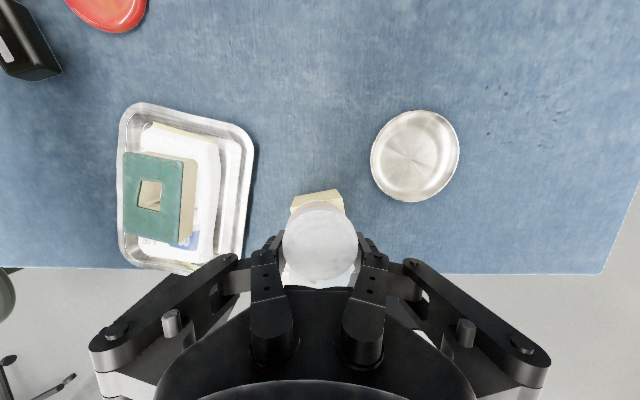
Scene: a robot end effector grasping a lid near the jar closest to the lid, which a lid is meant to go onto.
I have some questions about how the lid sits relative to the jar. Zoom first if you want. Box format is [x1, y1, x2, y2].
[210, 140, 440, 370]
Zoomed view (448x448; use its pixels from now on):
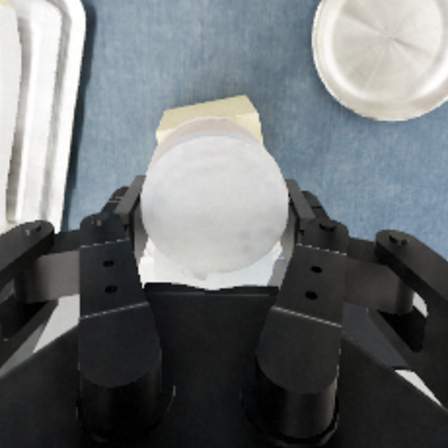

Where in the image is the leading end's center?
(214, 196)

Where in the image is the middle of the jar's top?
(213, 263)

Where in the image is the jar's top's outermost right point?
(274, 258)

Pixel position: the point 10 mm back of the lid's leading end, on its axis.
(214, 208)

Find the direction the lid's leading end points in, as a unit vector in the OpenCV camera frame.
[0.01, -0.22, 0.97]

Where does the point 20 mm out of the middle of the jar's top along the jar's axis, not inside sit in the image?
(216, 299)

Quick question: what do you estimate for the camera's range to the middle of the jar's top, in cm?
15.9 cm

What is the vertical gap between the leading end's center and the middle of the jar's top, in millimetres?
2.3 mm

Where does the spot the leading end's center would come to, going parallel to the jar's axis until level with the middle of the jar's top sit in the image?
(214, 193)

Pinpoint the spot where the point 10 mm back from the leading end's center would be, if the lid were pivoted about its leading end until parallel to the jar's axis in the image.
(216, 209)

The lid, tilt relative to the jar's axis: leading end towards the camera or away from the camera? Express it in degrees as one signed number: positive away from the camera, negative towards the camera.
1

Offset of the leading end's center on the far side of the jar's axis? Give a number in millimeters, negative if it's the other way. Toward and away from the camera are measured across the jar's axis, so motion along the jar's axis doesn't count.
-30.0

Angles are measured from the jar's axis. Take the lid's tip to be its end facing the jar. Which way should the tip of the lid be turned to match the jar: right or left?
Left
